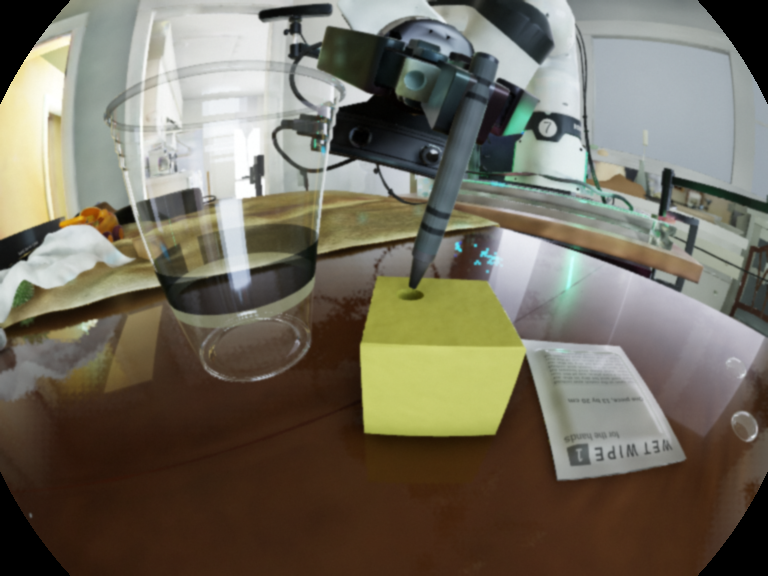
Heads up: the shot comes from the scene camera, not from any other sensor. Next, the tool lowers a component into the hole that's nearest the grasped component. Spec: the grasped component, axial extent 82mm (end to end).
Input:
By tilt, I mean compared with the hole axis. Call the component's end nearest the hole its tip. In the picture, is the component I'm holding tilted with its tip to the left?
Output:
Yes
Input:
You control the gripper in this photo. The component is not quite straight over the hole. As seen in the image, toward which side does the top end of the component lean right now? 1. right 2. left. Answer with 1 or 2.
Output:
1
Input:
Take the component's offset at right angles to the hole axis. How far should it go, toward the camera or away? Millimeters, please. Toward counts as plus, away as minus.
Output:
+2.4 mm
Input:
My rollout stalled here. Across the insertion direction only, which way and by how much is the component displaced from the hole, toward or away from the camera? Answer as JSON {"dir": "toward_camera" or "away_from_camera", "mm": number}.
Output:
{"dir": "away_from_camera", "mm": 2.4}
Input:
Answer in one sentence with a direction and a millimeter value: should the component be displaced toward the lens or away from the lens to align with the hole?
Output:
It should be displaced 2.4 mm toward the lens.
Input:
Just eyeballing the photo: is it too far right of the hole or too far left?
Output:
It's too far right.
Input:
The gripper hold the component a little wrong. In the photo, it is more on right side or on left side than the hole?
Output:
Right side
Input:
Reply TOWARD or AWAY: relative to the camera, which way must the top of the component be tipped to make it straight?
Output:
AWAY
